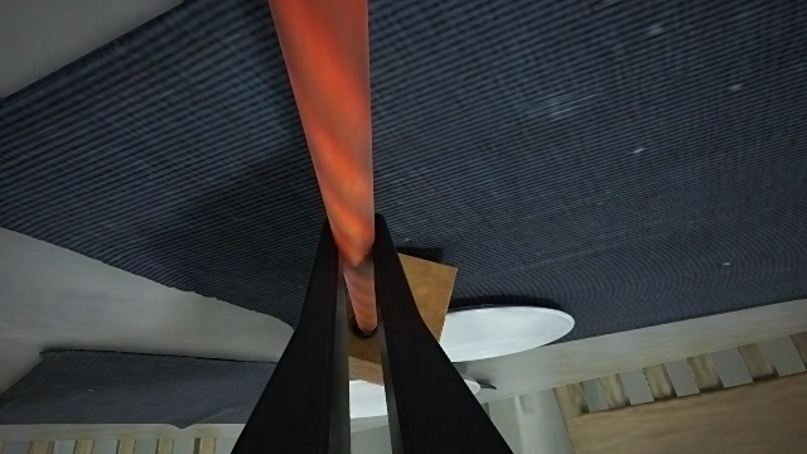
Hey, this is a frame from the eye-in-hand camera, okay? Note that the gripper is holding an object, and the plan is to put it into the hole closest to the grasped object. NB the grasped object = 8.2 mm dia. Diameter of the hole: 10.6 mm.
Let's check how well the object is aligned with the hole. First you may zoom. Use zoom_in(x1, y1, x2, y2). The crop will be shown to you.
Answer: zoom_in(290, 270, 420, 400)
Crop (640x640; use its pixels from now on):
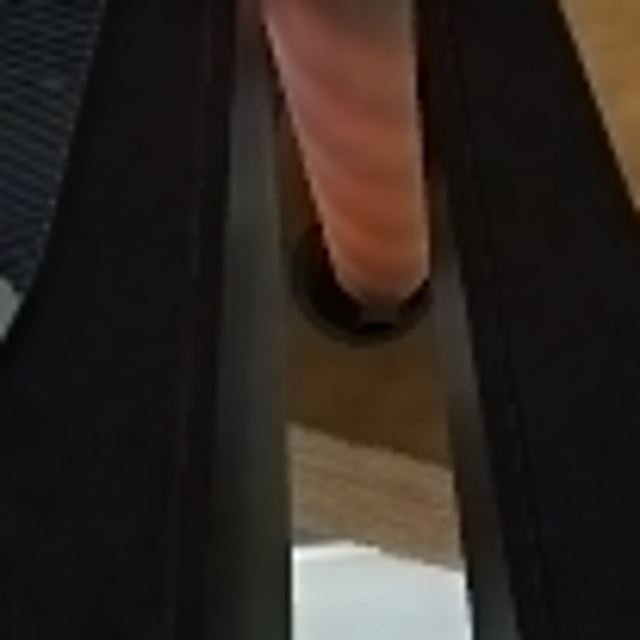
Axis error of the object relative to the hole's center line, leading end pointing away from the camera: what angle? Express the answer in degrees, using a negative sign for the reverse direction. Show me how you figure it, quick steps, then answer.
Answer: If it were straight, the object would be seen about 16° from end-on
It's seen about 8° from end-on
Its tail end leans 16 - 8 = 8° closer to the camera, so its leading end points farther from the camera
So: 8
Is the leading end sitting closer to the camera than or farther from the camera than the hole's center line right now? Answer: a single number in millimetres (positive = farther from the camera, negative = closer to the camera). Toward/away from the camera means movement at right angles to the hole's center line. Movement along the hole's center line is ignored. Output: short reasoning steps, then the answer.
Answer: Leading end at (381, 256), hole at (365, 272)
Gap along the axis ≈ 3.6 mm
Pushed straight in, it lands at (383, 267)
Its miss has a component of 1.7 px farther from the camera
Scale that way ≈ 11.49 px/mm
Offset = 1.7 / 11.49 = 0.1 mm
So: 0.1
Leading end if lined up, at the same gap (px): (363, 260)
